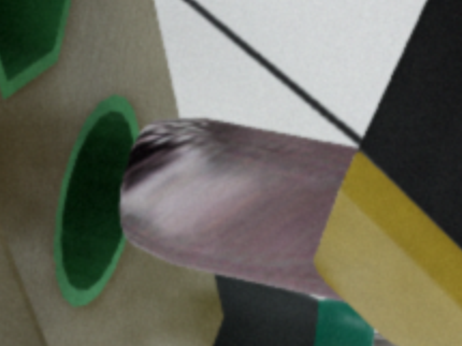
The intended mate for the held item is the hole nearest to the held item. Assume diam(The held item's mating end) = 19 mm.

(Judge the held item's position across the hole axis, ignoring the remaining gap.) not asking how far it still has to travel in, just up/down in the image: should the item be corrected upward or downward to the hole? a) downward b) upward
a
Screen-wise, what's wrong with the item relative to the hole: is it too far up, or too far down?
It's too far up on the screen.
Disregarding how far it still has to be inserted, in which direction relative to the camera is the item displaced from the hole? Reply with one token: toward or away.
toward
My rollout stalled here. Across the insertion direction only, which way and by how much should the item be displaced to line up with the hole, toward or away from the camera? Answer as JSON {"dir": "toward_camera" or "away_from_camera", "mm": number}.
{"dir": "away_from_camera", "mm": 4}
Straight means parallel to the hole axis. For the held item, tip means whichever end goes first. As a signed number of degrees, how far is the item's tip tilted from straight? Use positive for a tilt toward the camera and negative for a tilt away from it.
+2°
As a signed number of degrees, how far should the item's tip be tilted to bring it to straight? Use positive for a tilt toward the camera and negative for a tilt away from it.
-2°
